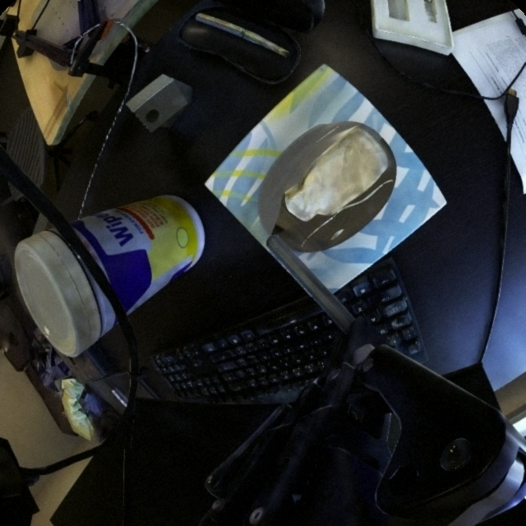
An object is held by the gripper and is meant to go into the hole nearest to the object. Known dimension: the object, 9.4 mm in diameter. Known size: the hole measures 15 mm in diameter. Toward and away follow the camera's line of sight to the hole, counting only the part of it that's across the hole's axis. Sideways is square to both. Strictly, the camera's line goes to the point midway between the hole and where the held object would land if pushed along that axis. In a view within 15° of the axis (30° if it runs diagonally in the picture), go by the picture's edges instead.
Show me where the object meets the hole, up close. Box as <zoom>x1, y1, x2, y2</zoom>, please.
<zoom>90, 70, 320, 300</zoom>
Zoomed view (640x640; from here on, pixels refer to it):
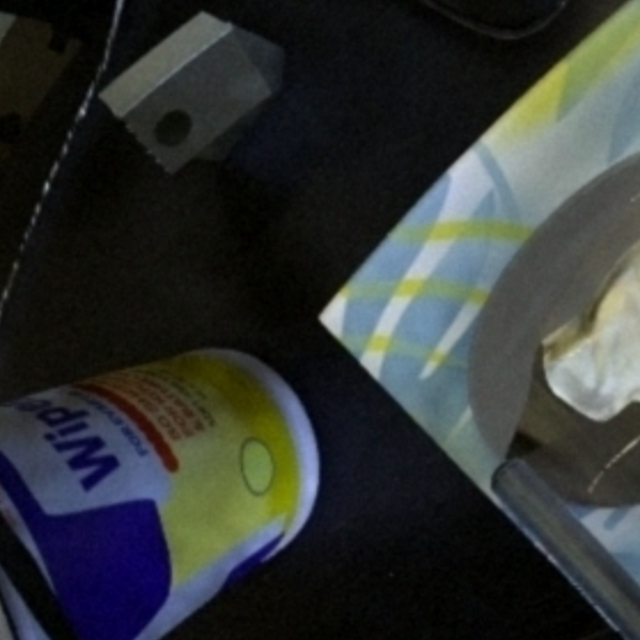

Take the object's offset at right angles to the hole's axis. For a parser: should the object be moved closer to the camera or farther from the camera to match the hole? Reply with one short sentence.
It should be moved farther from the camera.

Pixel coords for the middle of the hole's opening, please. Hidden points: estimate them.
(173, 128)

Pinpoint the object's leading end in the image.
(501, 468)

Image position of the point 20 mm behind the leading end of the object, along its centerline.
(564, 536)

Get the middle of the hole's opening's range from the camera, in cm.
27.5 cm

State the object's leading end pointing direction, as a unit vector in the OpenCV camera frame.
[-0.62, -0.71, 0.32]

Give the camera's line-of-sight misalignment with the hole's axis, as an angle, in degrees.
31°

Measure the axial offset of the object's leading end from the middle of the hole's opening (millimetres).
185 mm

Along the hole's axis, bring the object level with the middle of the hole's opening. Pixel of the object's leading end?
(163, 128)

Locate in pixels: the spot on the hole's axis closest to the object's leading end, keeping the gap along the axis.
(513, 464)
